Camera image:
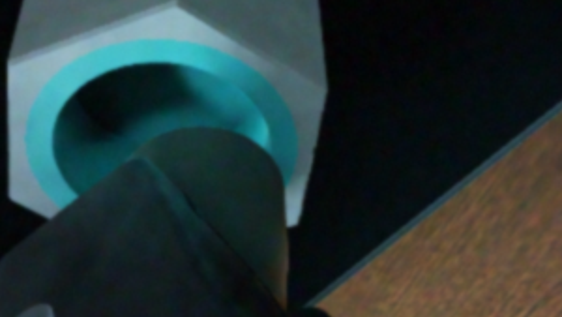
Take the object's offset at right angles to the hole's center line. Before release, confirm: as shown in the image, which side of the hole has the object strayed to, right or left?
Right

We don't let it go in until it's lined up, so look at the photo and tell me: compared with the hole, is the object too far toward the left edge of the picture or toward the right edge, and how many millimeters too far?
Toward the right edge, 4 mm

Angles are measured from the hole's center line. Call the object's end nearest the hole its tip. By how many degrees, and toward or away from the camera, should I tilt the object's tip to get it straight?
5 degrees, toward the camera.

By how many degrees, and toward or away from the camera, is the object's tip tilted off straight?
5 degrees, away from the camera.

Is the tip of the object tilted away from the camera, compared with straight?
Yes
